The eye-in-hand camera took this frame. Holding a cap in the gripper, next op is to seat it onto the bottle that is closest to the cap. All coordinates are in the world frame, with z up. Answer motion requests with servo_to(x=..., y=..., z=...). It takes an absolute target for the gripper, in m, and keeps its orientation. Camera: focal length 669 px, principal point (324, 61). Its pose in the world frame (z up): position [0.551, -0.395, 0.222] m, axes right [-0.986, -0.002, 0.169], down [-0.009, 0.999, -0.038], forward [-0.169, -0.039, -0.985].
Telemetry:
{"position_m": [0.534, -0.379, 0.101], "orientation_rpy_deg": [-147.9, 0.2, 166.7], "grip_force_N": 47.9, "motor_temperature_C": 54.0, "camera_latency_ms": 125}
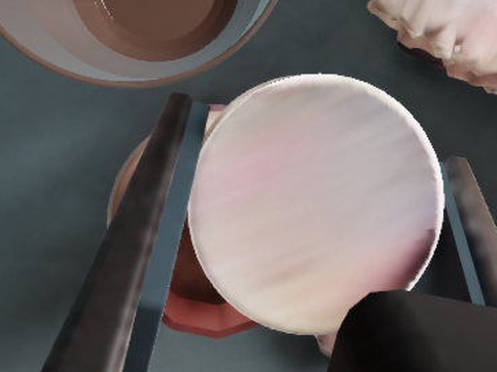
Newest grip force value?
47.9 N
